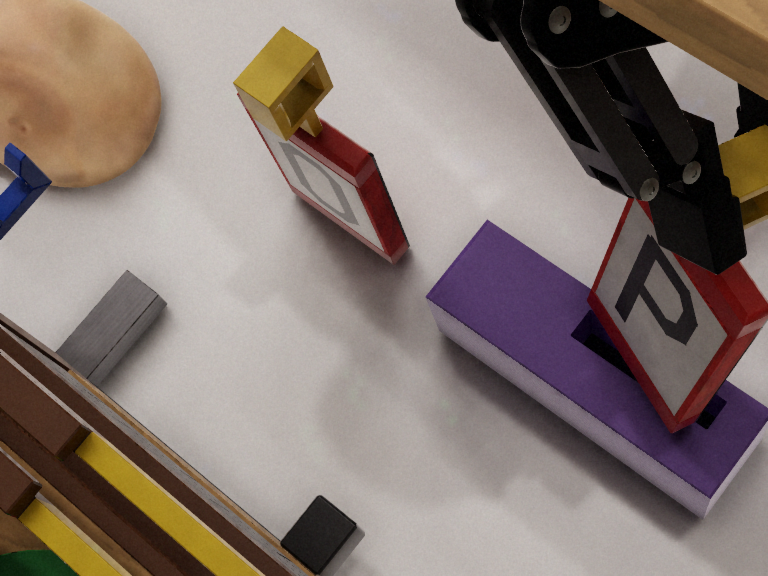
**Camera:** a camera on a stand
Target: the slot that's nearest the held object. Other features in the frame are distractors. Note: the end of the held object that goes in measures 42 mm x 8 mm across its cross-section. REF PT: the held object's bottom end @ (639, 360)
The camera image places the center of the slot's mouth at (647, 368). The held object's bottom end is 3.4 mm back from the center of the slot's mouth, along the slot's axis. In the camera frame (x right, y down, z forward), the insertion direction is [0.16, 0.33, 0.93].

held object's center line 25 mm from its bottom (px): (661, 320)
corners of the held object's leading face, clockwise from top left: (585, 301), (610, 289), (696, 422), (670, 435)
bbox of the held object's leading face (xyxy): [585, 289, 696, 435]
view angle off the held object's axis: 26°
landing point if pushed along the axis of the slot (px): (639, 364)

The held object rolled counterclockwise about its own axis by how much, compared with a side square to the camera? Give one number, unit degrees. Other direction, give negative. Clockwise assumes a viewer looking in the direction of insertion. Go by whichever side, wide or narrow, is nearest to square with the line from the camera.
-33

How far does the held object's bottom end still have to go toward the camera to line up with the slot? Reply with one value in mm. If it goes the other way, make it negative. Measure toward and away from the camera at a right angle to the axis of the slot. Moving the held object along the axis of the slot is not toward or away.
+0.9

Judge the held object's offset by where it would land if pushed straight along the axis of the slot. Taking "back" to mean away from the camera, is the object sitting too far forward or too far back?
too far back

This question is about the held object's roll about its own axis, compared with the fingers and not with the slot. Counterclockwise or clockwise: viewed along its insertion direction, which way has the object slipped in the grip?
It has slipped clockwise in the grip.

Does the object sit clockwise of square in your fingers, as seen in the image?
Yes

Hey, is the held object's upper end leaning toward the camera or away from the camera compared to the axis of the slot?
away

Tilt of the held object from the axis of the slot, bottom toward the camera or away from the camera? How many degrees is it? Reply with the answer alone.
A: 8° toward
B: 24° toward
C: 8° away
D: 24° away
A

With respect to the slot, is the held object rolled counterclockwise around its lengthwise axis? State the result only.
no

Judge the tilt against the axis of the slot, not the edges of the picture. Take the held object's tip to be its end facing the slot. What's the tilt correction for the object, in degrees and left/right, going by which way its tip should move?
11° right

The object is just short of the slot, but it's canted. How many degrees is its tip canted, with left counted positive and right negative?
+11°
